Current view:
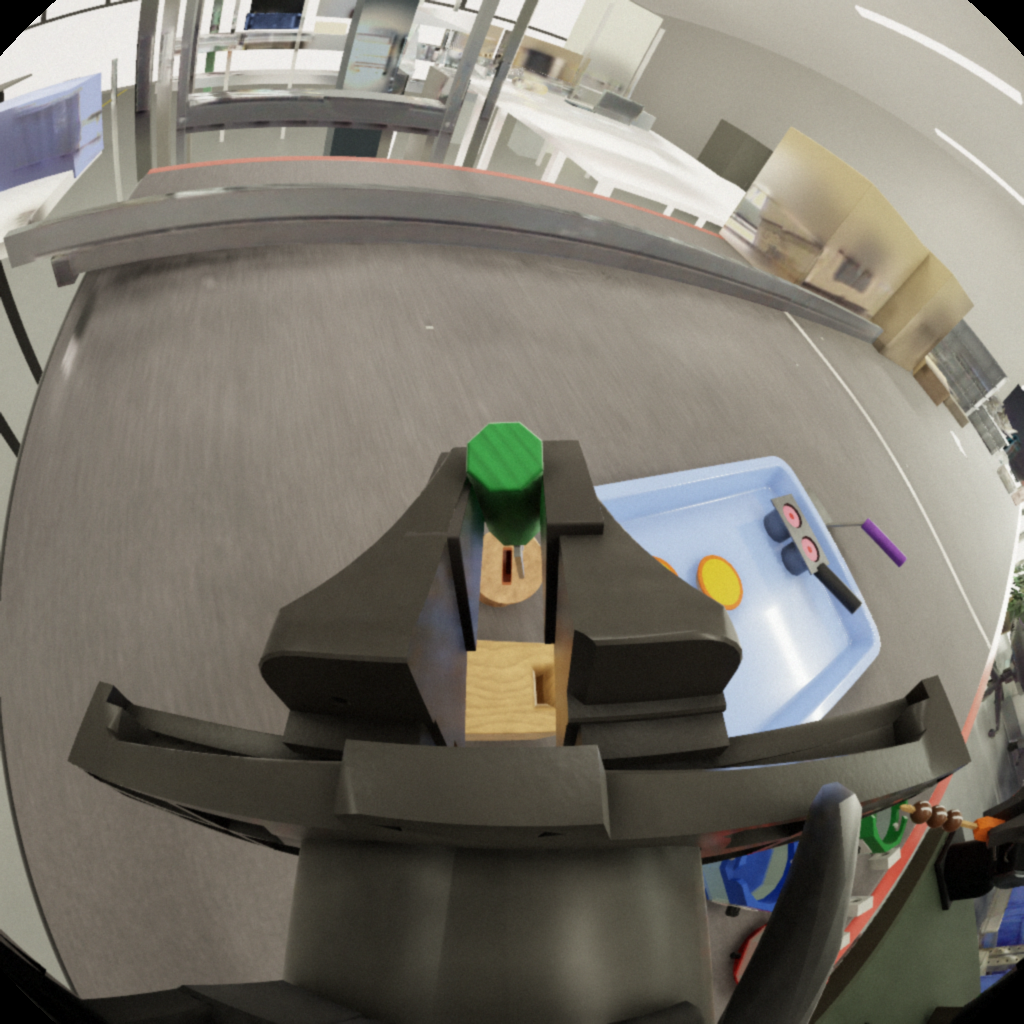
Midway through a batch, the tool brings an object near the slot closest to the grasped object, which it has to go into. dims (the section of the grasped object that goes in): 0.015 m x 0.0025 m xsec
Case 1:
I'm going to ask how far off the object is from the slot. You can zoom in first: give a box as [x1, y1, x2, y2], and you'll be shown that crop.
[480, 530, 580, 630]
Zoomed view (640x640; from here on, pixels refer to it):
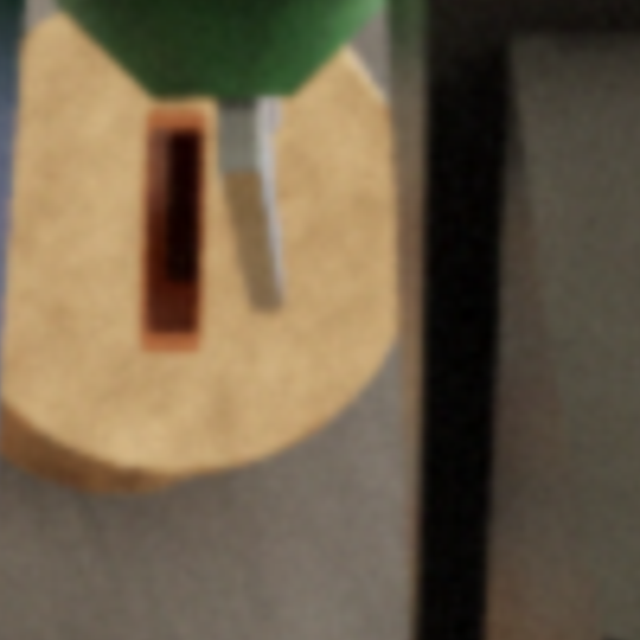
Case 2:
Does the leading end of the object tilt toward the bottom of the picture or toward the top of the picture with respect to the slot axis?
down
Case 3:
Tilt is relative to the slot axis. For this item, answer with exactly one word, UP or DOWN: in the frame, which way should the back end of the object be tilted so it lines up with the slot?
DOWN
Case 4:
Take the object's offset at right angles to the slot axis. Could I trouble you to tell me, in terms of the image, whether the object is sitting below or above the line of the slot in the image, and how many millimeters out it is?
Above, 4 mm
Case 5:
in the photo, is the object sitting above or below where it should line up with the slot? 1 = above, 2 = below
1
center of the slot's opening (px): (173, 231)
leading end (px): (265, 208)
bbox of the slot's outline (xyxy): [144, 128, 202, 334]
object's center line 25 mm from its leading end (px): (254, 138)
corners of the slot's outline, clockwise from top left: (149, 128), (202, 129), (196, 334), (144, 333)
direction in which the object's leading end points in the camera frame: [0.05, 0.28, 0.96]
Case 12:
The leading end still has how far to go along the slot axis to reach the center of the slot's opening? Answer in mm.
Can't tell exactly from nearly end-on: about 24 to 50 mm. A side view would settle it.
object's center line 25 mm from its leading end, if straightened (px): (261, 242)
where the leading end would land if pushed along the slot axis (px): (269, 178)
